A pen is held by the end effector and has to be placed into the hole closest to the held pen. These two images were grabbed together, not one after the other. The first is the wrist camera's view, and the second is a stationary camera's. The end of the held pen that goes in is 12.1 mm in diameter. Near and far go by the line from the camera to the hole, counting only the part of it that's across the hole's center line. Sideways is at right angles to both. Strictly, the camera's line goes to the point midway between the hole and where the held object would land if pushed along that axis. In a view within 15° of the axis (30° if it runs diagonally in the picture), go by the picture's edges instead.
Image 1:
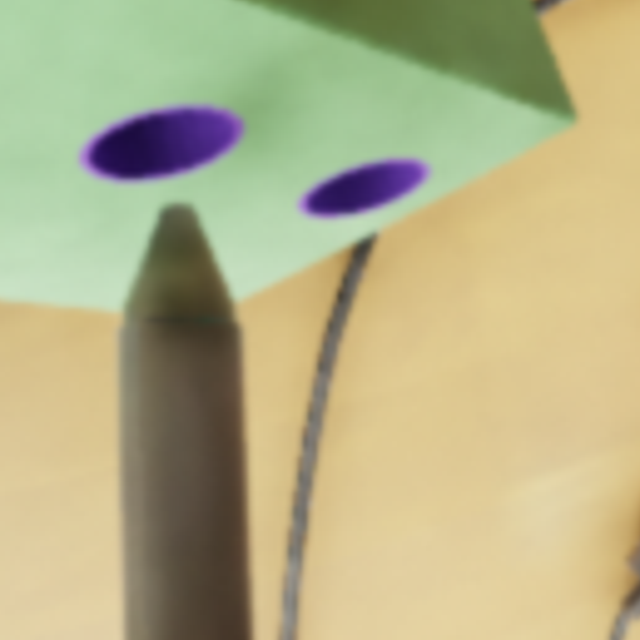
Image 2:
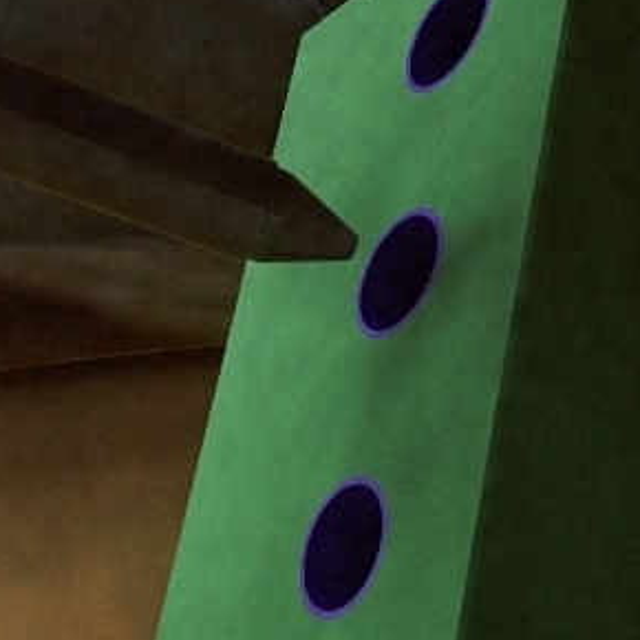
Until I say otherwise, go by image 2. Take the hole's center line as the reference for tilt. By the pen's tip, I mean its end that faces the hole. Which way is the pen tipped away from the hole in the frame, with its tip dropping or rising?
rising

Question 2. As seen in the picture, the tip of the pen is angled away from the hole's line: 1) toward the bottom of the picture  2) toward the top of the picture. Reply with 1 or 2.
2

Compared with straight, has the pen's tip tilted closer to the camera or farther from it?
Closer to the camera.

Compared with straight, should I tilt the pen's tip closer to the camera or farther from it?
Farther from the camera.
